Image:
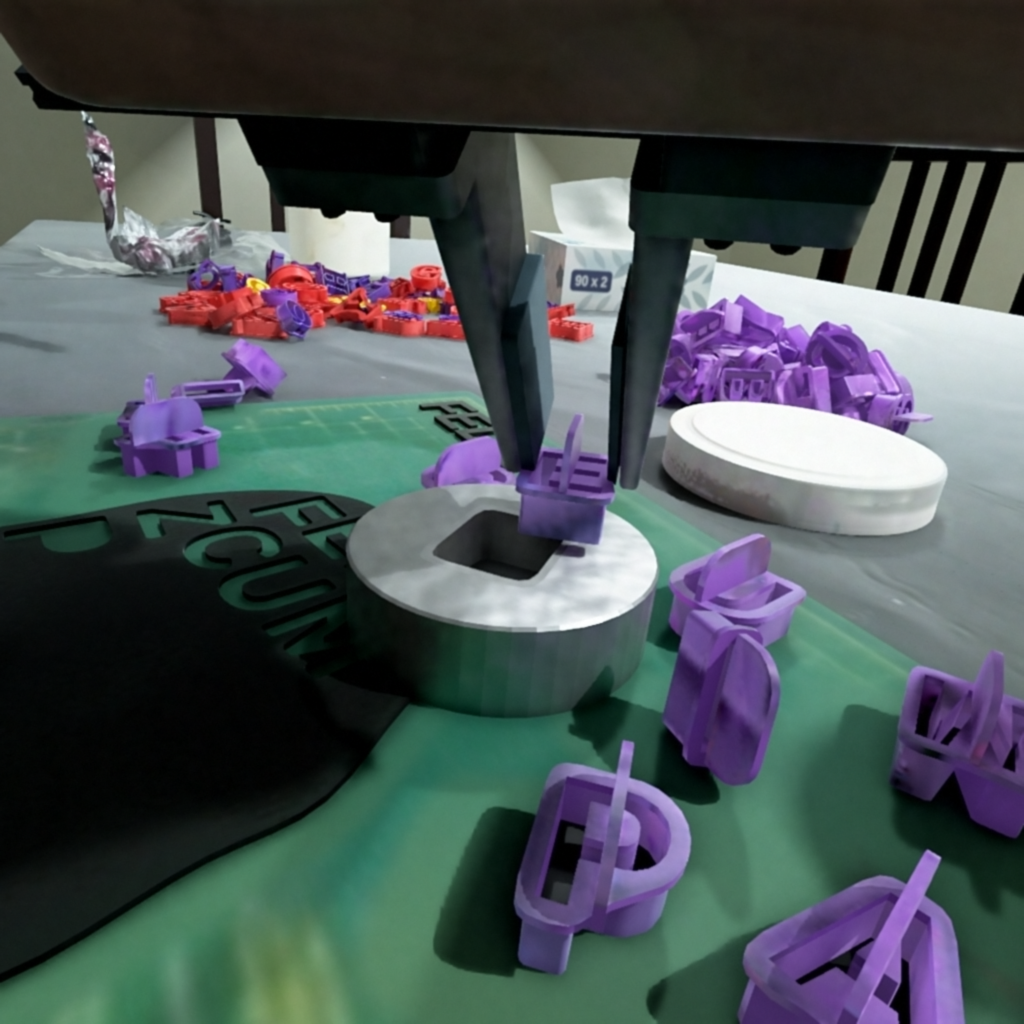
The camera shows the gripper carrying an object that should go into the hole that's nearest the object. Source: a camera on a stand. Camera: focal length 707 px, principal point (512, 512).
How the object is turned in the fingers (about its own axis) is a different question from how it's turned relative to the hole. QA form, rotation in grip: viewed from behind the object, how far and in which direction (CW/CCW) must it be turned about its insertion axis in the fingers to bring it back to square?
3° CW
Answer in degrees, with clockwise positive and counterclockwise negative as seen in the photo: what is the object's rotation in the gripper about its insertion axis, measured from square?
-3°
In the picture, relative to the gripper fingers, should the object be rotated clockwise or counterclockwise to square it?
It should be rotated clockwise.
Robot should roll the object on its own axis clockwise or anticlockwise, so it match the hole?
clockwise
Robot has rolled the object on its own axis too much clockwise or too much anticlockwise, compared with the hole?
anticlockwise
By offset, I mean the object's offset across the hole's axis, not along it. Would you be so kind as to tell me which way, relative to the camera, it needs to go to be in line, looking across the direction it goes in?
Toward the camera
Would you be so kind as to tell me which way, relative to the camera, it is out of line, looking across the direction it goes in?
Away from the camera
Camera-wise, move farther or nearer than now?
Nearer
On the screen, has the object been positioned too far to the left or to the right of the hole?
It has been positioned too far to the right.
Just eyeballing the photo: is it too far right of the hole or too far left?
It's too far right.
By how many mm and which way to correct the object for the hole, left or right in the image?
13.3 mm left
